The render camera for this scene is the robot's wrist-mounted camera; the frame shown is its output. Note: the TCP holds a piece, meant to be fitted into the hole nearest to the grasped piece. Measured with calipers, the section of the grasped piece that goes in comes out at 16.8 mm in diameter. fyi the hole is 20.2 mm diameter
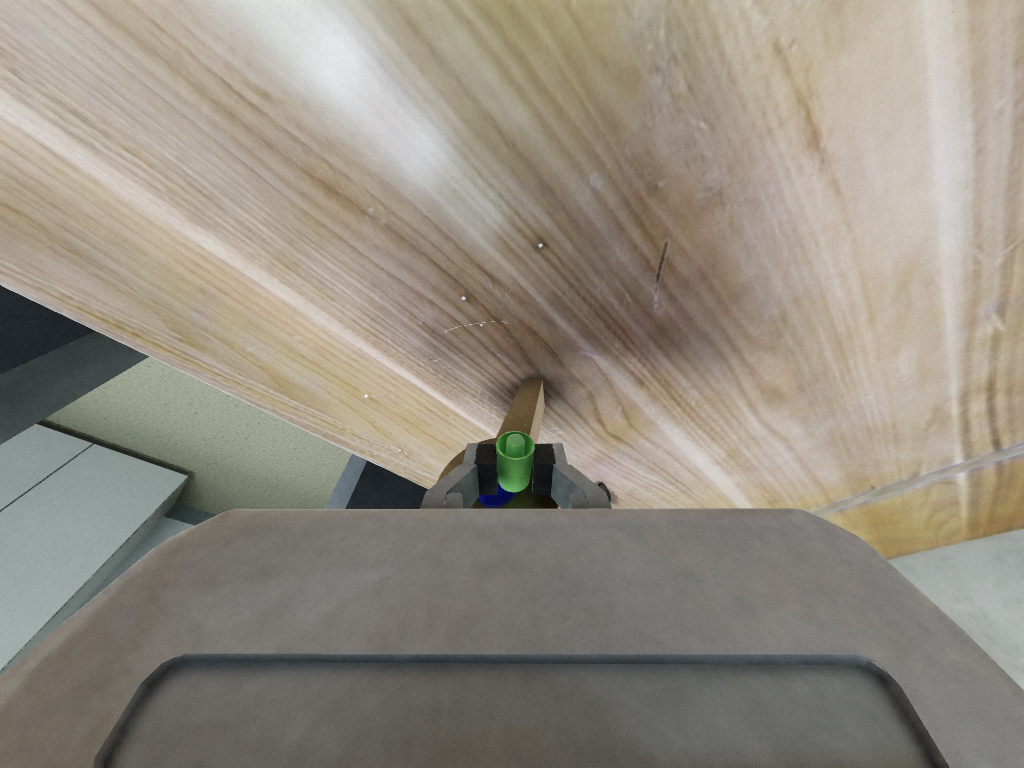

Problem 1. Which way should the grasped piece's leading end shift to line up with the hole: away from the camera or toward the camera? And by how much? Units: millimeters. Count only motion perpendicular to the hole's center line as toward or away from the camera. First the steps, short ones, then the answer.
Leading end at [513, 478], hole at [495, 486]
Gap along the axis ≈ 6.3 mm
Pushed straight in, it lands at [515, 485]
Its miss has a component of 4.9 px toward the camera
Scale that way ≈ 1.74 px/mm
Offset = 4.9 / 1.74 = 2.8 mm
Answer: away, 2.8 mm

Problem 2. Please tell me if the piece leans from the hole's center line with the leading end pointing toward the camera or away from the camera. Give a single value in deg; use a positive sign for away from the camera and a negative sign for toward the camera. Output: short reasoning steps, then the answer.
Leading end at [513, 478]
20 mm back along its center line: [515, 450]
If it were straight, that would be at [507, 452]
The difference has a component of 0.8 px away from the camera
At about 1.77 px/mm, that's 0.8 / 1.77 = 0.5 mm
Its rear end leans asin(0.5 / 20) = 1° that way, so its leading end points toward the camera
Answer: -1

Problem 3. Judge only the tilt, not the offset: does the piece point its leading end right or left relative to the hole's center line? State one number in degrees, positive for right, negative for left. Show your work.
Leading end at [513, 478]
20 mm back along its center line: [515, 450]
If it were straight, that would be at [507, 452]
The difference has a component of 7.6 px right
At about 2.22 px/mm, that's 7.6 / 2.22 = 3.4 mm
Its rear end leans asin(3.4 / 20) = 10° that way, so its leading end points left
Answer: -10

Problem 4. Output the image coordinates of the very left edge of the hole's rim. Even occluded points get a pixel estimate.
[476, 492]

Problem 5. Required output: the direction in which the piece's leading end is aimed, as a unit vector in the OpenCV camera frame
[-0.03, 0.82, 0.58]

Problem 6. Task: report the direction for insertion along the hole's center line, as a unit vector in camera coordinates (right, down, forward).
[0.13, 0.77, 0.62]

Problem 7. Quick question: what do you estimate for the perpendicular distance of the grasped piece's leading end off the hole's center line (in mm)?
9.8 mm
